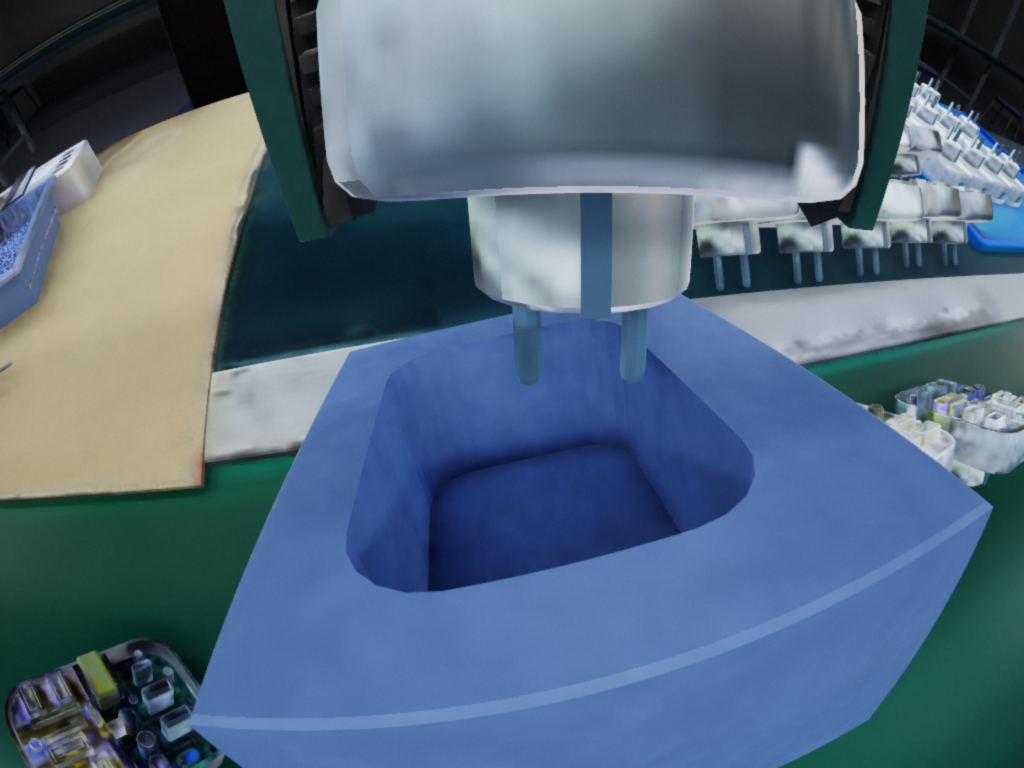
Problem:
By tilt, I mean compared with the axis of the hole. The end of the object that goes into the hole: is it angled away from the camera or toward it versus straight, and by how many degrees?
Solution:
Away from the camera, 2.0°

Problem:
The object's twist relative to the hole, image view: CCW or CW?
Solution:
CW

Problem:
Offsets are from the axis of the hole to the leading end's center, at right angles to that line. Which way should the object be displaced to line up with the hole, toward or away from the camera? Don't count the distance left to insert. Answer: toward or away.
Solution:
toward

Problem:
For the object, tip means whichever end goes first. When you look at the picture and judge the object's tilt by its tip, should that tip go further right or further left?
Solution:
The tip should go further right.

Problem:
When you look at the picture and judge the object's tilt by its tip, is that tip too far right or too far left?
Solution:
The tip is too far left.

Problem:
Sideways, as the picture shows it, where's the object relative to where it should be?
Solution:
Too far right

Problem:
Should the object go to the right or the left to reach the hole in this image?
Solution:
The left

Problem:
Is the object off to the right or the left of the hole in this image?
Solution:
The right
